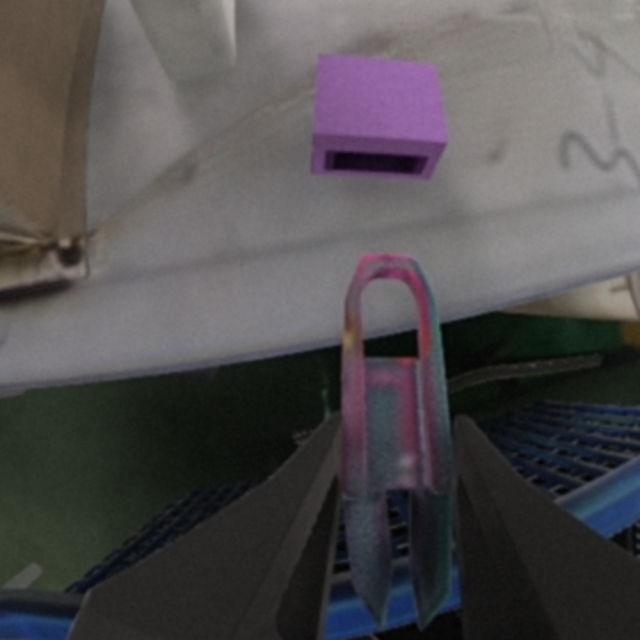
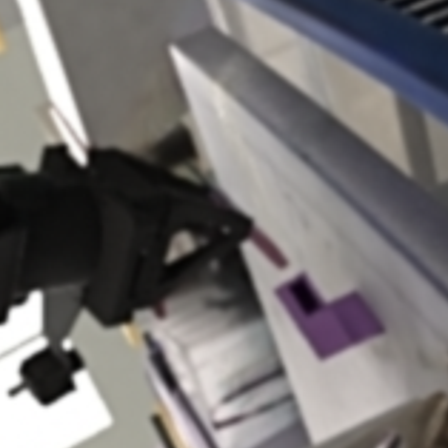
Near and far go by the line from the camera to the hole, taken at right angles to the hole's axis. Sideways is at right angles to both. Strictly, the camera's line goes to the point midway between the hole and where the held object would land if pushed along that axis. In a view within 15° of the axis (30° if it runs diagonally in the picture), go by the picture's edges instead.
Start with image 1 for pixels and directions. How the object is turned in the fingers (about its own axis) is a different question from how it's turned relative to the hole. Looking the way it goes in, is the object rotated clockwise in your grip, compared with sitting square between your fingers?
Yes
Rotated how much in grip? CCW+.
-9°
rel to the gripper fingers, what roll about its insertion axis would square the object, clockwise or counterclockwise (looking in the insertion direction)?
counterclockwise
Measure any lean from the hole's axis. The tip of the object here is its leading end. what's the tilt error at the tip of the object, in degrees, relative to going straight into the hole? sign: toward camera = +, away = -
-8°
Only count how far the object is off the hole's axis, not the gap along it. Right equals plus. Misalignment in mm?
2 mm
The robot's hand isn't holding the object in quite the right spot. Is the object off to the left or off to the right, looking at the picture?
It's off to the right.
